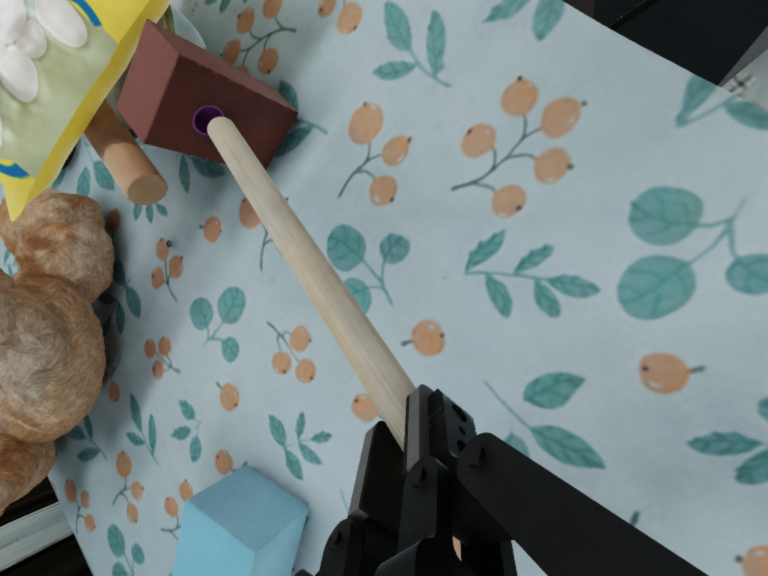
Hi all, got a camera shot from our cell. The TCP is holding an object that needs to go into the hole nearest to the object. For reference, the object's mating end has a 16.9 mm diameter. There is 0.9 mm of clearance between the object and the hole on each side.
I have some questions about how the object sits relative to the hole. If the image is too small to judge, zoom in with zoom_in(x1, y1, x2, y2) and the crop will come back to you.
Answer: zoom_in(160, 40, 300, 180)
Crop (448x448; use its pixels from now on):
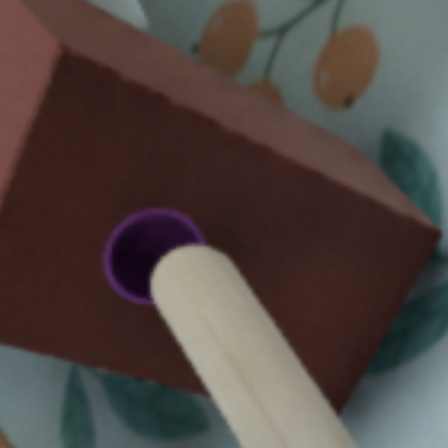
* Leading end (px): [195, 285]
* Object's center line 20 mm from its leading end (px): [231, 340]
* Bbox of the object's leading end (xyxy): [149, 243, 239, 325]
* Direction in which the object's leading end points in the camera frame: [-0.54, -0.72, 0.44]
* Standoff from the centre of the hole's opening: 19.1 mm
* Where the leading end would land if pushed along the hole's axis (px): [147, 229]
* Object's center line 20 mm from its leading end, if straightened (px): [248, 346]
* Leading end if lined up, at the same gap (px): [204, 313]

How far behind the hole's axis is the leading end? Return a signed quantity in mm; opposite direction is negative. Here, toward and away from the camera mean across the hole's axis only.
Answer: -6.2

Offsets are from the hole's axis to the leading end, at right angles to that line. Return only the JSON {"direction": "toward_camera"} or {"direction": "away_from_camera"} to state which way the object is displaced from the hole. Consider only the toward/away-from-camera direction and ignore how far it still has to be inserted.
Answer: {"direction": "toward_camera"}

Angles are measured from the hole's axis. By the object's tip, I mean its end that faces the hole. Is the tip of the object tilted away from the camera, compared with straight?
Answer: Yes

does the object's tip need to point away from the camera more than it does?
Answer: no

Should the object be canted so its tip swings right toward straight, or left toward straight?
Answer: Left

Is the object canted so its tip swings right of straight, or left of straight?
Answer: Right
